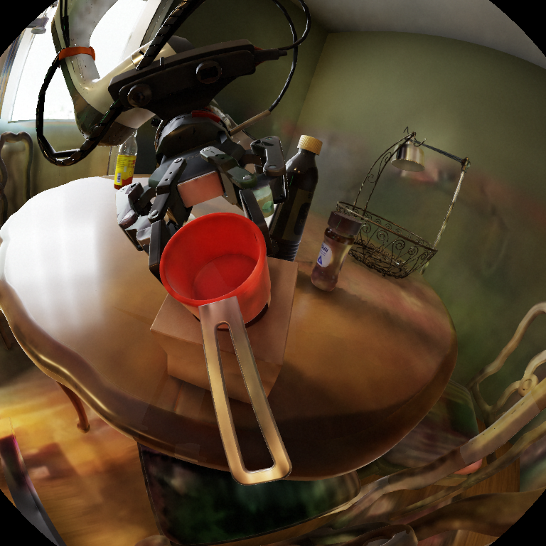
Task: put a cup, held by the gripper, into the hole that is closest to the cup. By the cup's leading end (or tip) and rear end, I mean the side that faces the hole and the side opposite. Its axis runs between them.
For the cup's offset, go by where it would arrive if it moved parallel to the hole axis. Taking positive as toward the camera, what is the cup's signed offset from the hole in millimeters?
+1 mm
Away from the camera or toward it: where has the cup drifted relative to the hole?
Toward it
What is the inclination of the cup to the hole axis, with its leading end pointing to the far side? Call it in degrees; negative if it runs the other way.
8
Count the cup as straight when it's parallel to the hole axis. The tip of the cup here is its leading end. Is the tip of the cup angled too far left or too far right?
Too far right
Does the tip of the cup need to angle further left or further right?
Further left
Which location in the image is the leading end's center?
(228, 288)
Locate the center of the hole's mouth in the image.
(228, 293)
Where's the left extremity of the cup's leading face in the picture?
(189, 295)
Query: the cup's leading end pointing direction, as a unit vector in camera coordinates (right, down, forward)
[0.09, 0.50, 0.86]
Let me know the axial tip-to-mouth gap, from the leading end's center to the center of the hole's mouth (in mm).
8 mm
